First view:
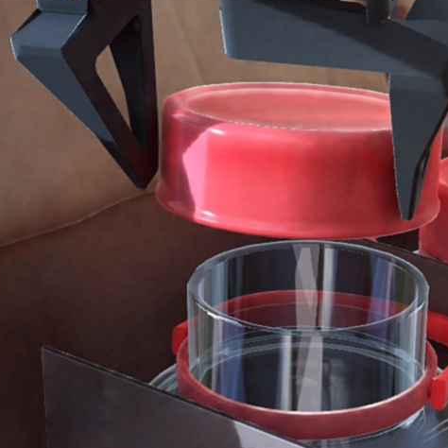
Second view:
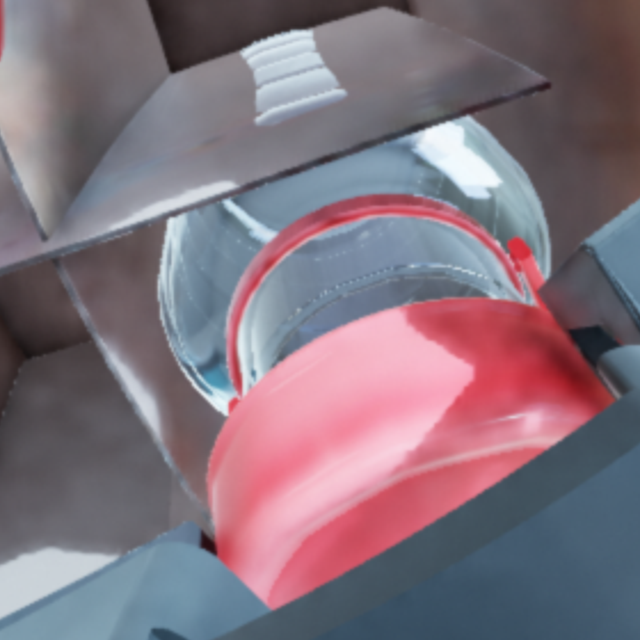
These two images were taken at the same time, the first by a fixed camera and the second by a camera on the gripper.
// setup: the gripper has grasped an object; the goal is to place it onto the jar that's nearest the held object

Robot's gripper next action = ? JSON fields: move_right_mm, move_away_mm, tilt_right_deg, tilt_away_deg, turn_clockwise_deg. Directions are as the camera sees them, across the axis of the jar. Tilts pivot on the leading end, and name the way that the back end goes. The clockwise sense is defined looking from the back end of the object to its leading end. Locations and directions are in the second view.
{"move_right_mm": 1.6, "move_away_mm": 10.4, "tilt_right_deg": 0, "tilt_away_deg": -4, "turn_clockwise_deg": 0}
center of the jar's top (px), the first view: (309, 281)
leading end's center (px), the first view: (298, 198)
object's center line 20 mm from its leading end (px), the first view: (301, 148)
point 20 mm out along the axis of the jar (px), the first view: (310, 235)
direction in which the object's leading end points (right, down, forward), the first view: [-0.07, 0.95, 0.30]
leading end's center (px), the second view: (422, 472)
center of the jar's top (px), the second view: (404, 406)
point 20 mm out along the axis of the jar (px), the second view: (420, 448)
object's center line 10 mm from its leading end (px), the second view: (433, 500)
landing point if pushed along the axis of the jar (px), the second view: (390, 384)
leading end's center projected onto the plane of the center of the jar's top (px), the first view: (297, 289)
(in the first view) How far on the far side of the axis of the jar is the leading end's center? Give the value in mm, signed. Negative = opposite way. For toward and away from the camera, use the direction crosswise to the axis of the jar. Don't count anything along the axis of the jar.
-9.4
